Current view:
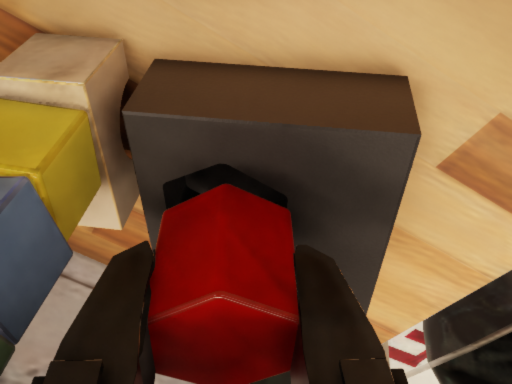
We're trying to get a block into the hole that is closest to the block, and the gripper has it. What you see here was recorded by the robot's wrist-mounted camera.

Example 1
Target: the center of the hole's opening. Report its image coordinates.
(225, 215)

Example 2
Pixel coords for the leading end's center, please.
(227, 235)

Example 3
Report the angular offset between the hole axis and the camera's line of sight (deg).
46°

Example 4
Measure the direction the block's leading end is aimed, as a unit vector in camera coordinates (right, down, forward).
[-0.05, -0.64, 0.77]

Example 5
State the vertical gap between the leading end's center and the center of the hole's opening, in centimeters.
0.9 cm

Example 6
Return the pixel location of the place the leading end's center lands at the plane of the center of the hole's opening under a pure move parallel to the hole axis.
(232, 214)

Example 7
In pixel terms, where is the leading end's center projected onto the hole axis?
(220, 236)

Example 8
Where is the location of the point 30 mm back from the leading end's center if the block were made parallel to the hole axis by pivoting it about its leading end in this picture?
(208, 319)

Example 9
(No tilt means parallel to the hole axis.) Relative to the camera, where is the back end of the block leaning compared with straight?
Toward the camera

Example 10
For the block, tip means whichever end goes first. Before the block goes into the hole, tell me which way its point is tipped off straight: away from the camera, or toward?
Away

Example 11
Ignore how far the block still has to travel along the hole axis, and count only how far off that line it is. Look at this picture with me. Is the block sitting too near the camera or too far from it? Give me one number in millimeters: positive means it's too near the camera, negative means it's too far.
+1 mm

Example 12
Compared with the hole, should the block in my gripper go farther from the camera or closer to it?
It should go farther from the camera.
